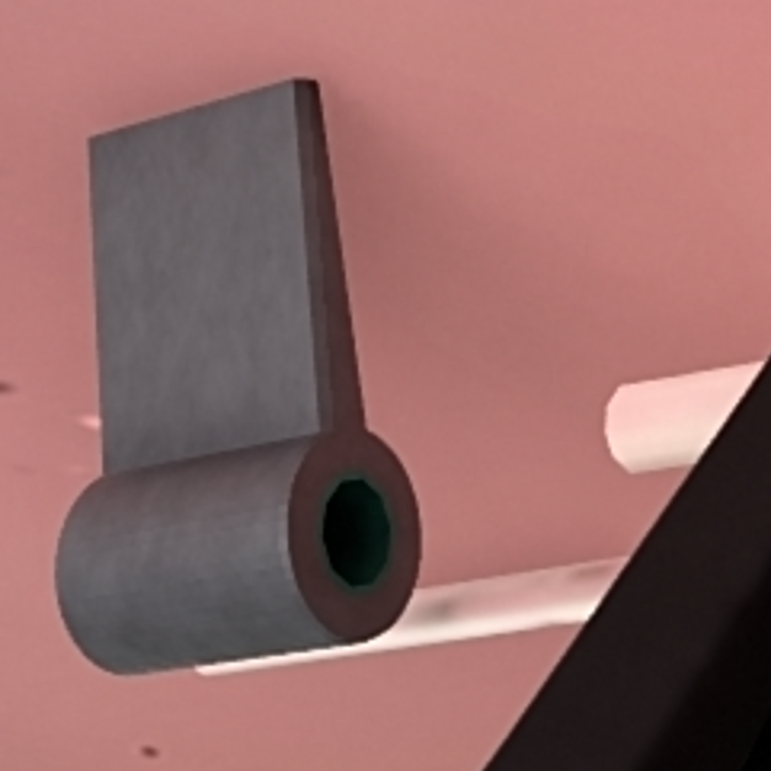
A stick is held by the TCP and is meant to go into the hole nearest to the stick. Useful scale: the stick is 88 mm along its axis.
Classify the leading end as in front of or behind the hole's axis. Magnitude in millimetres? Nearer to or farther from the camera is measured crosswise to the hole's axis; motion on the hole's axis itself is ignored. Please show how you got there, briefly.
Leading end at (626, 429), hole at (357, 532)
Gap along the axis ≈ 24.3 mm
Pushed straight in, it lands at (330, 483)
Its miss has a component of 21.6 px toward the viewer
Scale that way ≈ 9.25 px/mm
Offset = 21.6 / 9.25 = 2.3 mm
So: in front, 2.3 mm

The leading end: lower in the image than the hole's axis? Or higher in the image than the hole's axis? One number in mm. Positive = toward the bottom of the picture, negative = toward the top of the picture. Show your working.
Leading end at (626, 429), hole at (357, 532)
Gap along the axis ≈ 24.3 mm
Pushed straight in, it lands at (330, 483)
Its miss has a component of 52.5 px toward the top of the picture
Scale that way ≈ 14.62 px/mm
Offset = 52.5 / 14.62 = 3.6 mm
So: -3.6
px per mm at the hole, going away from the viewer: 9.1
